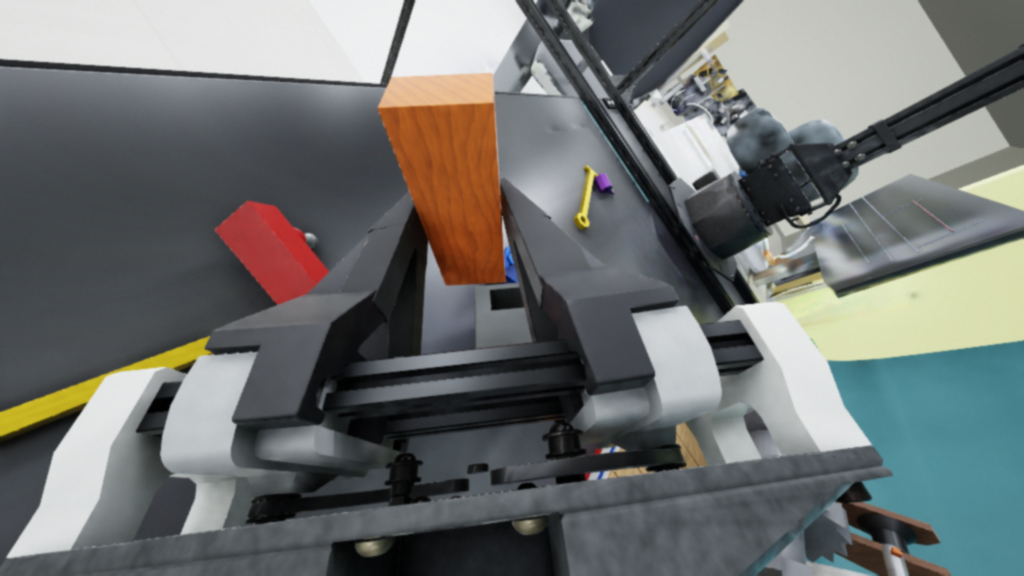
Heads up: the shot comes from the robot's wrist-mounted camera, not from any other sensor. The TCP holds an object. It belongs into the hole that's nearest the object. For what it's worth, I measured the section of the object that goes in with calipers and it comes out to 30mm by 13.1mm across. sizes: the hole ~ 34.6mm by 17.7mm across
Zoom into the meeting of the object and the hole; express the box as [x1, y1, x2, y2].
[270, 0, 770, 500]
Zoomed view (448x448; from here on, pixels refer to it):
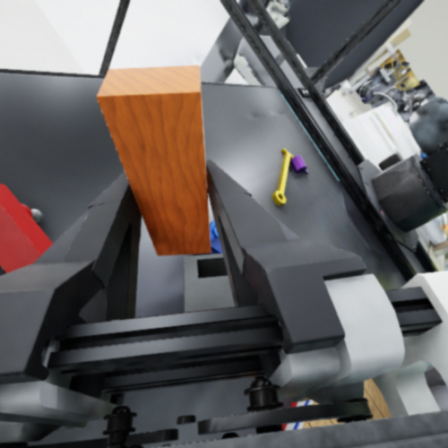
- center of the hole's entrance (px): (221, 266)
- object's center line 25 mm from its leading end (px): (178, 217)
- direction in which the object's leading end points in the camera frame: [0.02, 0.57, 0.82]
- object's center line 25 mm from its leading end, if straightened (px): (178, 212)
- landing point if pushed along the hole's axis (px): (190, 287)
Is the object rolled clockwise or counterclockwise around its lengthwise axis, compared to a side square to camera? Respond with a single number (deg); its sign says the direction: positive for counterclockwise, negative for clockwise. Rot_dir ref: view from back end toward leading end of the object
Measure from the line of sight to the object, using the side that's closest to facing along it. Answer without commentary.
-10
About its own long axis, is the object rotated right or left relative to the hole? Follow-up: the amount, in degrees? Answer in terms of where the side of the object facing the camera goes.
3° left
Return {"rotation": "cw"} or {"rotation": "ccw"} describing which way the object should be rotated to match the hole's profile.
{"rotation": "ccw"}
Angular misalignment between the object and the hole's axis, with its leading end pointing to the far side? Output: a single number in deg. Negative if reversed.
9
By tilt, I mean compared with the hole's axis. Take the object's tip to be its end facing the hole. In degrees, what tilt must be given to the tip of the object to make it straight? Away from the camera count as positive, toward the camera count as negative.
-9°
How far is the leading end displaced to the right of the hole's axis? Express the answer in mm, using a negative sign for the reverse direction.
-22.1
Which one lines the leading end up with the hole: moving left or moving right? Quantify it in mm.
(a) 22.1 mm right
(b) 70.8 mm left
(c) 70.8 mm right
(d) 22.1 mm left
a
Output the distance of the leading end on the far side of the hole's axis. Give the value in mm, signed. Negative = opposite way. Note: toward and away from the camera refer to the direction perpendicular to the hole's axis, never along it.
-16.2
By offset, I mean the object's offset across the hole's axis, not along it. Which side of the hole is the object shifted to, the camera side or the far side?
The camera side, 16.2 mm.
